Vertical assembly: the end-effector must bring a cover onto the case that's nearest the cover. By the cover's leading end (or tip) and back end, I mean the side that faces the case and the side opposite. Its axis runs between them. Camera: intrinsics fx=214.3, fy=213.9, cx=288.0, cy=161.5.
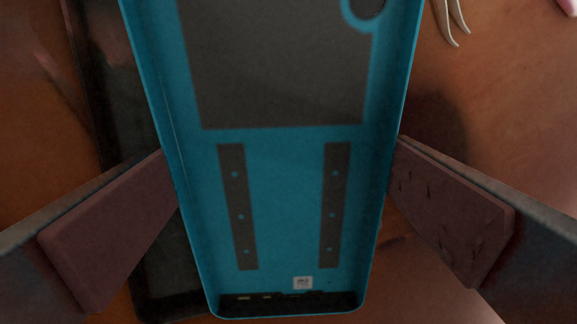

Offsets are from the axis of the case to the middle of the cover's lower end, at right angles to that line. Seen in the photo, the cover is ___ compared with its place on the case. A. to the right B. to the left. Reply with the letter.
A

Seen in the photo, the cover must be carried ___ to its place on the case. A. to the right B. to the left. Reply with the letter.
B

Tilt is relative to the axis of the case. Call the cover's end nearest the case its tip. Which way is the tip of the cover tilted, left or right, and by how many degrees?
Right, 13 degrees

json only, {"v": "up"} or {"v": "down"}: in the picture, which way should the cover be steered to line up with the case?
{"v": "down"}

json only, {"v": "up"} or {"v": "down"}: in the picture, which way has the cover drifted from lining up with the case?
{"v": "up"}

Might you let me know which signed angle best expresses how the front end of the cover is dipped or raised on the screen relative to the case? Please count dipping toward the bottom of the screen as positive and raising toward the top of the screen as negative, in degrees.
-14°

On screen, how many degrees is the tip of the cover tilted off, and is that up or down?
14°, up

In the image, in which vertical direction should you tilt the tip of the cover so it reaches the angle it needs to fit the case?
Down
